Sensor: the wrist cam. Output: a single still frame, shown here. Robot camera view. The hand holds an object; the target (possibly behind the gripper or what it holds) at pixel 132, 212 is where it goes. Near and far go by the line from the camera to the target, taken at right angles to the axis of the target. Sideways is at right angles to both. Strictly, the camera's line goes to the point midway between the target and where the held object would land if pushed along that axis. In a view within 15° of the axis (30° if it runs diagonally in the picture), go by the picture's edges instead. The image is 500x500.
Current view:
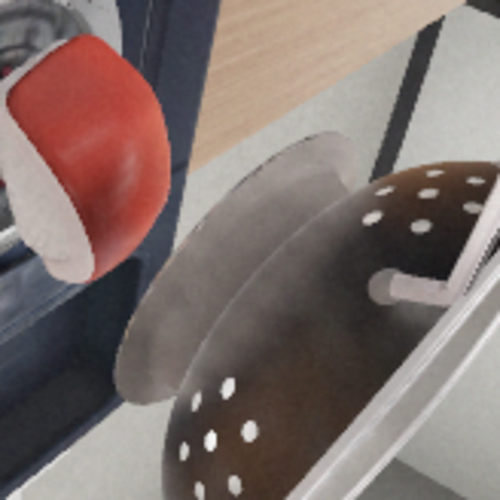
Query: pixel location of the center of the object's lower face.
(243, 274)

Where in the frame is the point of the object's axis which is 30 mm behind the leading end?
(373, 385)

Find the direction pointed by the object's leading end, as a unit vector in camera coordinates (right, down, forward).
[-0.70, -0.55, 0.46]

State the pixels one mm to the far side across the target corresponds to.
2.3

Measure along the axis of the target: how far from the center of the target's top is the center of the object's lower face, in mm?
29.6 mm

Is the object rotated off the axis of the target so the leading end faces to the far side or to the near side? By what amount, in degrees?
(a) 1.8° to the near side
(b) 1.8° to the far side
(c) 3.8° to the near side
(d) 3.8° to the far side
b

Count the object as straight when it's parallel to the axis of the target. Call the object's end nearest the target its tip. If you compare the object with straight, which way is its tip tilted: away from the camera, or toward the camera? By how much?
Away from the camera, 1.8 degrees

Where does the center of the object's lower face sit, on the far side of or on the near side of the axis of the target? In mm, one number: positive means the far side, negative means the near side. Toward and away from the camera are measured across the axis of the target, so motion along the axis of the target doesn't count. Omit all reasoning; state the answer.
-8.0

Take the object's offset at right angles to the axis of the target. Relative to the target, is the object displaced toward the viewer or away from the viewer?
Toward the viewer

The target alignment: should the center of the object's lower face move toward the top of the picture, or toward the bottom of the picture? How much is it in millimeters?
Down, 0.8 mm
